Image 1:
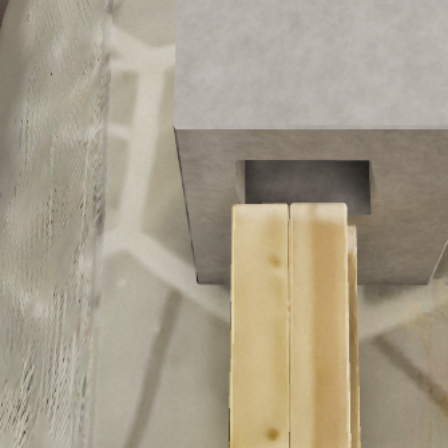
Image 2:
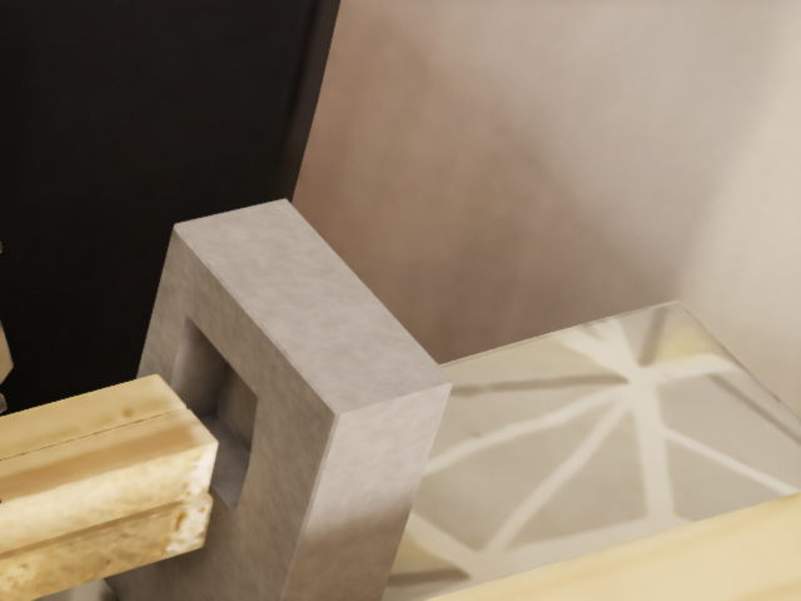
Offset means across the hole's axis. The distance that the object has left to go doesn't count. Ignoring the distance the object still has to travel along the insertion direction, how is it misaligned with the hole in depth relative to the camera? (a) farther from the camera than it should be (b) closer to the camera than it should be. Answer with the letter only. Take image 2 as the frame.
a
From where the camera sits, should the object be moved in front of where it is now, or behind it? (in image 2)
in front
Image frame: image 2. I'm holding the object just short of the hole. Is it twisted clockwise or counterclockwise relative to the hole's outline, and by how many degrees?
Counterclockwise, 3 degrees.
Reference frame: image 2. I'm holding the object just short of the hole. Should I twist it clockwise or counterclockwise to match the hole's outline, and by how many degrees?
Clockwise, 3 degrees.
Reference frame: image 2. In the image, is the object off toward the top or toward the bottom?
Bottom
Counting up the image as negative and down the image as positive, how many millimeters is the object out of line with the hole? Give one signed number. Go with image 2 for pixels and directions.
+7.0 mm
